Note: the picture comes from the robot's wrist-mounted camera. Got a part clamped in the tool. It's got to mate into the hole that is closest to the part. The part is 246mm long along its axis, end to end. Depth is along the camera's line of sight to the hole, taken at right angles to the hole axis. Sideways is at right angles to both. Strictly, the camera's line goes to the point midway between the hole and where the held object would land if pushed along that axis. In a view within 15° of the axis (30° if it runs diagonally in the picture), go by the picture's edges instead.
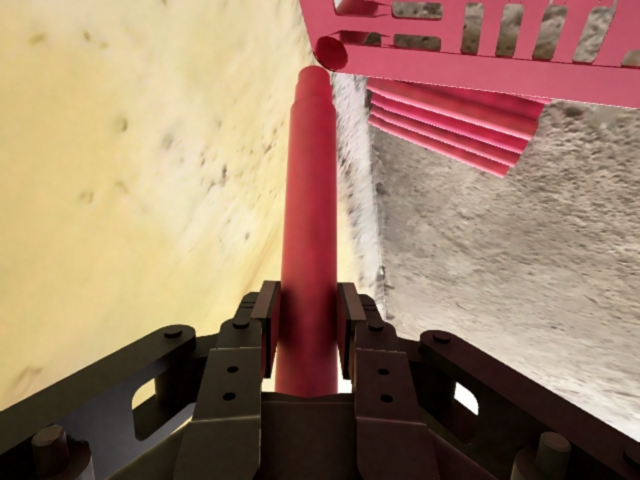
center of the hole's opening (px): (331, 53)
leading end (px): (314, 78)
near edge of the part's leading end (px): (320, 66)
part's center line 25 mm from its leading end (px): (313, 113)
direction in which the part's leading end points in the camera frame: [0.01, -0.92, 0.39]
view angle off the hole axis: 45°
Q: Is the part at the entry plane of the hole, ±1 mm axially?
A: no
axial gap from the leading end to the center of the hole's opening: 21.2 mm
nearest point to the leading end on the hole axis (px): (314, 77)
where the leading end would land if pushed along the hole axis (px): (330, 54)
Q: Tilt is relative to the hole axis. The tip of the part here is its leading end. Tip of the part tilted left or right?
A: Left
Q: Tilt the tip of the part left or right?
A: Right
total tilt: 26°
